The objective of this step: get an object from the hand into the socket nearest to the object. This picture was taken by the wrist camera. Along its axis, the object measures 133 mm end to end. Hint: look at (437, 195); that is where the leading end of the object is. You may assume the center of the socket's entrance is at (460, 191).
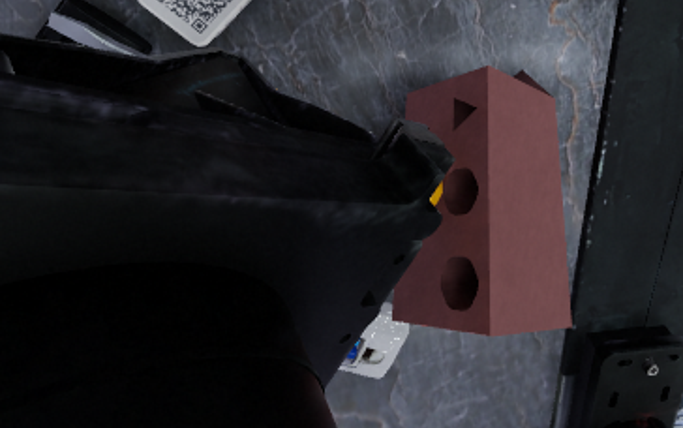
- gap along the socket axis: 5 mm
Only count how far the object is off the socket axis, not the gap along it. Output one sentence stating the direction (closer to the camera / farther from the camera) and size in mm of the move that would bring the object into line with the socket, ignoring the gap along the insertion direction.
Move it 7 mm closer to the camera.
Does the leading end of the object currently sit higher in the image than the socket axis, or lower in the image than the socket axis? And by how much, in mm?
lower, 3 mm
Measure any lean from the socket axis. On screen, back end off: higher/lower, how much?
Higher, 12°
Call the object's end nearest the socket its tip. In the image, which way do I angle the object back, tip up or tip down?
Tip up
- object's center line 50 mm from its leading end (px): (319, 141)
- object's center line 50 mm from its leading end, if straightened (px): (324, 174)
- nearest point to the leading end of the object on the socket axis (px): (451, 189)
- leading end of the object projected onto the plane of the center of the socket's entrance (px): (445, 197)
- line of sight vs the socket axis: 43°
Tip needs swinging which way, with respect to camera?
Away from the camera.
